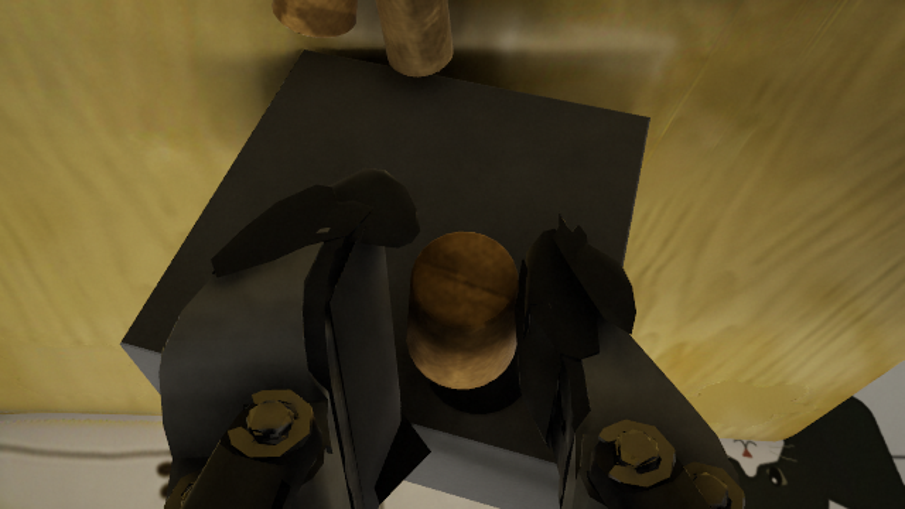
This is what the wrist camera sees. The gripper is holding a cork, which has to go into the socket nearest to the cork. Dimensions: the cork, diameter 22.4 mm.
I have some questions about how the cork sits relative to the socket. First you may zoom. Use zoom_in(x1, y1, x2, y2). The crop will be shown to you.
zoom_in(300, 169, 640, 509)
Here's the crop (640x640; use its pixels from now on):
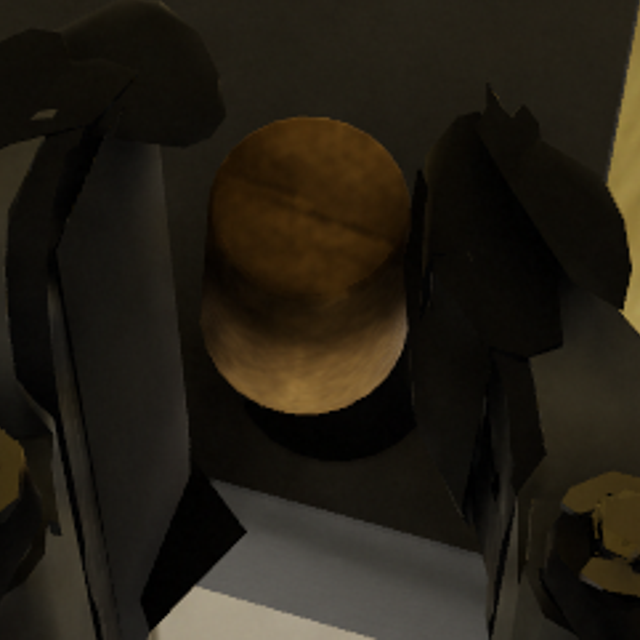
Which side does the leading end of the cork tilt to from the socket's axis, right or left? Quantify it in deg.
Left, 1°
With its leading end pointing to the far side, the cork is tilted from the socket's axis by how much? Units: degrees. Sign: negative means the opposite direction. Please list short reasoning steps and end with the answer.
If it were straight, the cork would be seen about 29° from end-on
It's seen about 18° from end-on
Its rear end leans 29 - 18 = 11° to the near side, so its leading end points to the far side
So: 11
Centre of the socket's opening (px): x=335, y=365
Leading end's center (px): x=304, y=313
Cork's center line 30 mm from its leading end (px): x=309, y=206
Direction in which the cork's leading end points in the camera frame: [0.00, 0.41, 0.91]
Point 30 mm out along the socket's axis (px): x=344, y=226
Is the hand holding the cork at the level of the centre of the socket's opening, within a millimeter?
No
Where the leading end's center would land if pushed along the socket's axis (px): x=303, y=365
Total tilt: 11°
